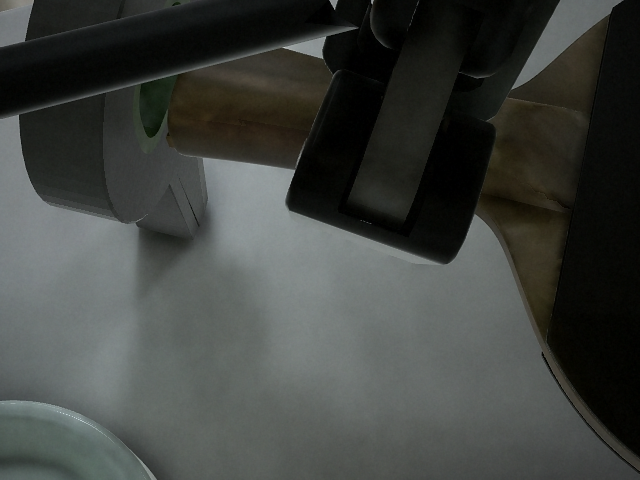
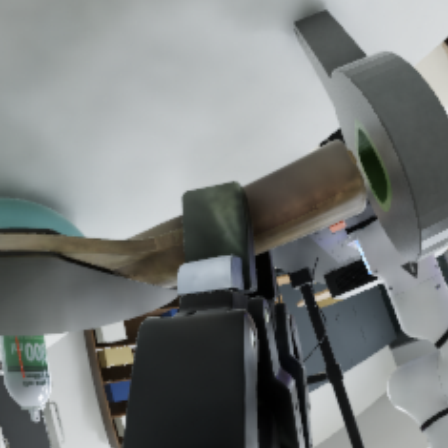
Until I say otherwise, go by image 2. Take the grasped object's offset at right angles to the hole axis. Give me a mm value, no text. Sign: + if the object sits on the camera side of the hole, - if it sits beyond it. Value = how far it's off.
5

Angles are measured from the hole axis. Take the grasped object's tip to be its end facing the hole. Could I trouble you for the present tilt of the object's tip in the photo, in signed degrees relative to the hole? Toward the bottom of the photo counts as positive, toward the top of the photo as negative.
-2°

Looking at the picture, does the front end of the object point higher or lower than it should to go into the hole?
higher

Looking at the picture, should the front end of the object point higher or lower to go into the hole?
lower
